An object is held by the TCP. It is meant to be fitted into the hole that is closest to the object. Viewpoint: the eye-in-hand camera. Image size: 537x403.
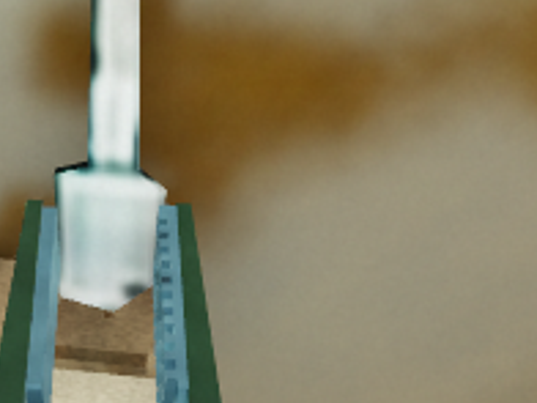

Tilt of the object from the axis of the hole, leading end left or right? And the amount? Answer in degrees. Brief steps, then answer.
Leading end at x=106, y=307
50 mm back along its center line: x=109, y=124
If it were straight, that would be at x=110, y=124
The difference has a component of 1.0 px left
At about 4.75 px/mm, that's 1.0 / 4.75 = 0.2 mm
Its tail end leans asin(0.2 / 50) = 0° that way
=> 0°
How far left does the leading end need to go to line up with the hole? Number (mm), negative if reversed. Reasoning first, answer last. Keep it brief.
Leading end at x=106, y=307, hole at x=98, y=355
Gap along the axis ≈ 16.8 mm
Pushed straight in, it lands at x=105, y=356
Its miss has a component of 7.5 px right
Scale that way ≈ 3.8 px/mm
Offset = 7.5 / 3.8 = 2.0 mm
=> +2.0
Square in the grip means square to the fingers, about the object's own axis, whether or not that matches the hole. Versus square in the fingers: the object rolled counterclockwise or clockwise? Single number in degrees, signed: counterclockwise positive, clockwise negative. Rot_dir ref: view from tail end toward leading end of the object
-5
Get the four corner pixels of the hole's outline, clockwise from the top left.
x=51, y=344, x=147, y=354, x=145, y=367, x=48, y=357
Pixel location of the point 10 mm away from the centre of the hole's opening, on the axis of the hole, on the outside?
x=98, y=327
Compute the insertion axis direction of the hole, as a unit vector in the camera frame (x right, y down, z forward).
[-0.06, 0.81, 0.59]
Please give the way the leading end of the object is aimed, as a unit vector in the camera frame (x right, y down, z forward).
[-0.06, 0.81, 0.59]
